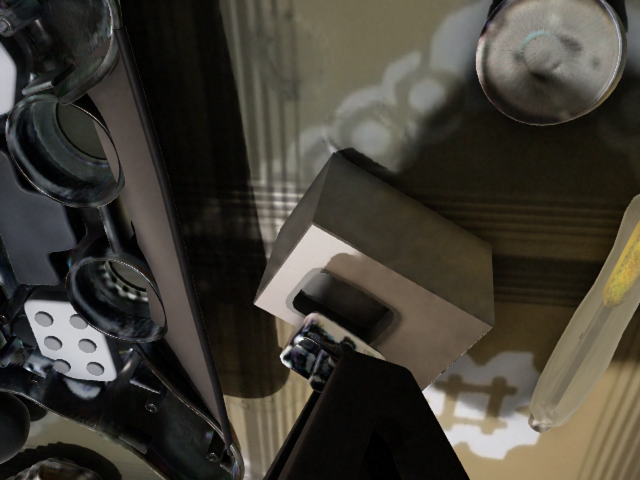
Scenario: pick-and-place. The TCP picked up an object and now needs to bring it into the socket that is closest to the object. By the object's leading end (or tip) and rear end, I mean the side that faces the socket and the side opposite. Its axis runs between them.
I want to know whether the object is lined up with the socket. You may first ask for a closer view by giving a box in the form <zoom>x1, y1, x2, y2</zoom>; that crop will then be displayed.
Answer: <zoom>240, 190, 500, 450</zoom>
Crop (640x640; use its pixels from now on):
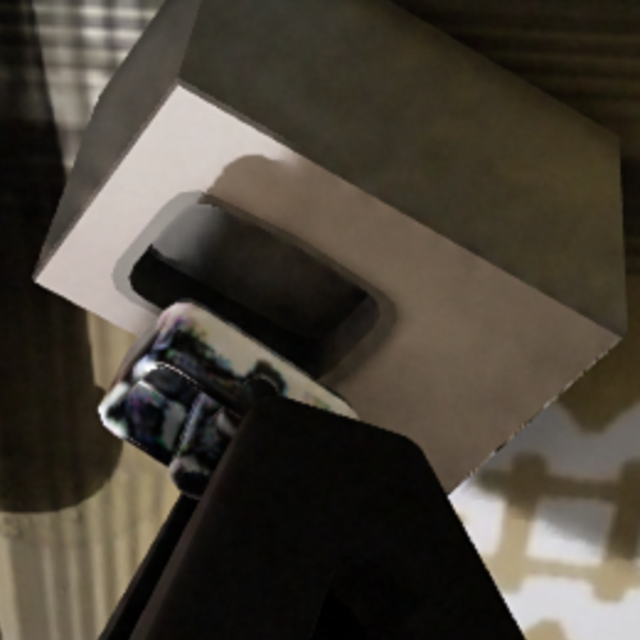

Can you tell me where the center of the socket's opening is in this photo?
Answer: (255, 293)

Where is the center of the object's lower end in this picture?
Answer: (243, 385)

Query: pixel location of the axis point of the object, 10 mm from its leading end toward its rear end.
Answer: (210, 472)

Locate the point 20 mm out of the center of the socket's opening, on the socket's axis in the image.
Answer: (222, 452)

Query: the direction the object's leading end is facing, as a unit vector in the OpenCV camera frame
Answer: [0.28, -0.56, 0.78]

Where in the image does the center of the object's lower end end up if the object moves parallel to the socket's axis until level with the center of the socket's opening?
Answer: (273, 240)

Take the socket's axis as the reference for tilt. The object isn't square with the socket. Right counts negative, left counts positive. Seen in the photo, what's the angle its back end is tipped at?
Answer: 7°

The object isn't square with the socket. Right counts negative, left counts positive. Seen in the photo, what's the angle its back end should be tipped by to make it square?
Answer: -7°

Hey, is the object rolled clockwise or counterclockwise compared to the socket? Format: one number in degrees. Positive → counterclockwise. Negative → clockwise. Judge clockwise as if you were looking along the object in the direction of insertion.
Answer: 0

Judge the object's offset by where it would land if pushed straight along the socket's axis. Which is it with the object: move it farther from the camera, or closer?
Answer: Move it farther from the camera, 7 mm.

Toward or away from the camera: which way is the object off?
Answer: Toward the camera

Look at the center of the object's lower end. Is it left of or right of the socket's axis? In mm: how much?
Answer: 1 mm right

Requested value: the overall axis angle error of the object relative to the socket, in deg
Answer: 7

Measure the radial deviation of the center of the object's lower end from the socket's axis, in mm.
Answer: 7
